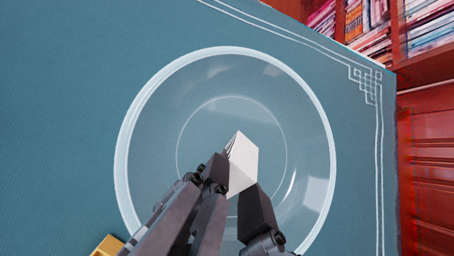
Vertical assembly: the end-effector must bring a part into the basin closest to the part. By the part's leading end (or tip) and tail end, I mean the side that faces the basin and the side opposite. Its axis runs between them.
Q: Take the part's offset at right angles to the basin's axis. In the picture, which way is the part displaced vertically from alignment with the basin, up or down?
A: Down

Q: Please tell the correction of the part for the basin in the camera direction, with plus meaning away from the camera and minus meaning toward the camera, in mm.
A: +22 mm

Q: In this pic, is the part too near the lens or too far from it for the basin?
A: Too near
